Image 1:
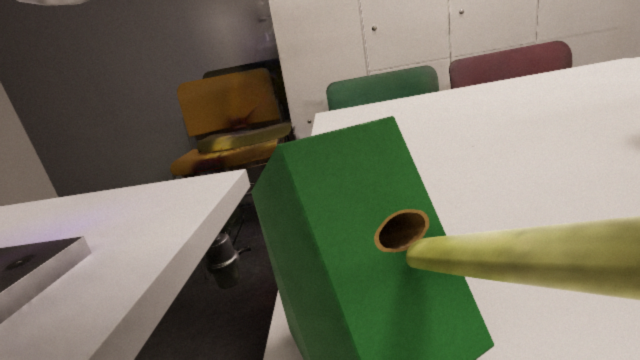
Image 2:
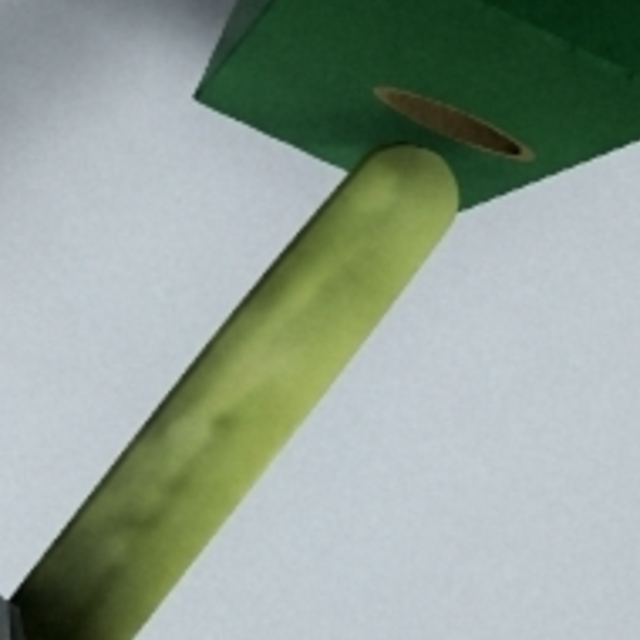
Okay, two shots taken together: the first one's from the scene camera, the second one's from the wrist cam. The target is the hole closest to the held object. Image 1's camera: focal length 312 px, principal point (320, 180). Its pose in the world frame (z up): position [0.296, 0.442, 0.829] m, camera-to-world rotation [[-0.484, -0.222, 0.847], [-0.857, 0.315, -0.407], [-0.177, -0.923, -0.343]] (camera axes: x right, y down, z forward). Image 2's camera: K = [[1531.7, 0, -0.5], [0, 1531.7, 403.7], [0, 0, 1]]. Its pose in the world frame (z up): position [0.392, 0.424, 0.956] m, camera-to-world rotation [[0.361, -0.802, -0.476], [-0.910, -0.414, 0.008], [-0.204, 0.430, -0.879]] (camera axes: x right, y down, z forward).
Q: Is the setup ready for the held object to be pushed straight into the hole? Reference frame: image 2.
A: Not yet. Tilt the held object's tail end 13° to the right and 5° away from the viewer, pivoting on its leading end. Shift the held object 6.9 mm toward the viewer. Then push it straight in.
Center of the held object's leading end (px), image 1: (422, 252)
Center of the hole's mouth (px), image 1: (402, 230)
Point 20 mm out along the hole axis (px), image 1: (456, 218)
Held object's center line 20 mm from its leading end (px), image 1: (463, 252)
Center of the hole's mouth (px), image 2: (453, 123)
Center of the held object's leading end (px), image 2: (430, 161)
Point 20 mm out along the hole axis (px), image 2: (379, 288)
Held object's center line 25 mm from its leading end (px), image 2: (297, 330)
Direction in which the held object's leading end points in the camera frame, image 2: [0.62, -0.78, 0.07]
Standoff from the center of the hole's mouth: 2.9 mm
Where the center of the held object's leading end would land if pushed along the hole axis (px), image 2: (440, 138)
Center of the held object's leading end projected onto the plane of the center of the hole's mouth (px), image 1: (415, 252)
